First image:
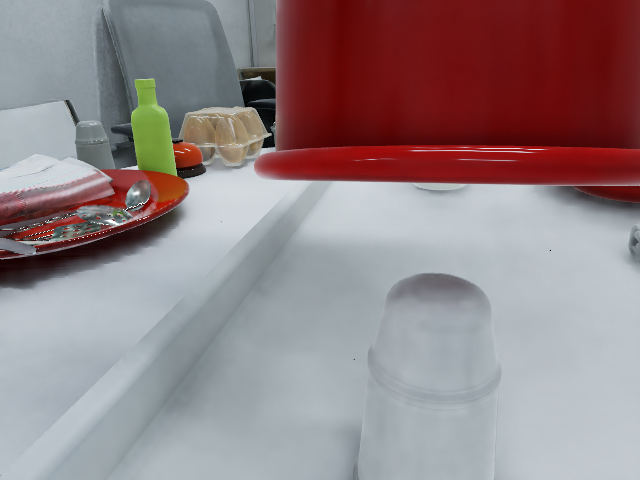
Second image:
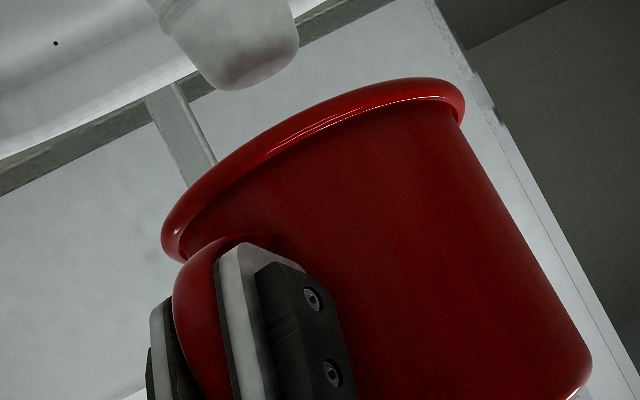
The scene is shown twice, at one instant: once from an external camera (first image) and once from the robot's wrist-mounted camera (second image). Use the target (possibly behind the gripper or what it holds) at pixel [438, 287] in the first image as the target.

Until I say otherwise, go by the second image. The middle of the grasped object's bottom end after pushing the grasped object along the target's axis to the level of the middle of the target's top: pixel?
(262, 76)
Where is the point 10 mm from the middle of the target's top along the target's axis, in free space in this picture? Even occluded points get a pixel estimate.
(277, 105)
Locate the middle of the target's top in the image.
(261, 73)
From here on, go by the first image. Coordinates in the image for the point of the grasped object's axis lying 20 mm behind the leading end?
(449, 94)
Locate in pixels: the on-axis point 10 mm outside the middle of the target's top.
(440, 253)
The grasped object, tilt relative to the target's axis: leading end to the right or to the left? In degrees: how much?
right, 1 degree
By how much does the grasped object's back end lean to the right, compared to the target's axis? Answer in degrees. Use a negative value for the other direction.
-1
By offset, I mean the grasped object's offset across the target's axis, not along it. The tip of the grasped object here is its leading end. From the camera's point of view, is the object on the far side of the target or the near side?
The near side
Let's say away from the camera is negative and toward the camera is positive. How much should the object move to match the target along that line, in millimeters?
-3 mm
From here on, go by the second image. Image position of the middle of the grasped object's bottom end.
(311, 172)
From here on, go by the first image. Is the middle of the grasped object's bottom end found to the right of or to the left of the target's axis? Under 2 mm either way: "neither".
neither
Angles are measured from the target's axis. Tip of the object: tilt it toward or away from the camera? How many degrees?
Away, 13°
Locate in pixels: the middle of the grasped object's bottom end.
(446, 180)
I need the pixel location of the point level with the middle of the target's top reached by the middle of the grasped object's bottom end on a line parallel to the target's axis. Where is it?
(438, 293)
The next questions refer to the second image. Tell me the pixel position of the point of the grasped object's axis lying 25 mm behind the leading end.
(352, 250)
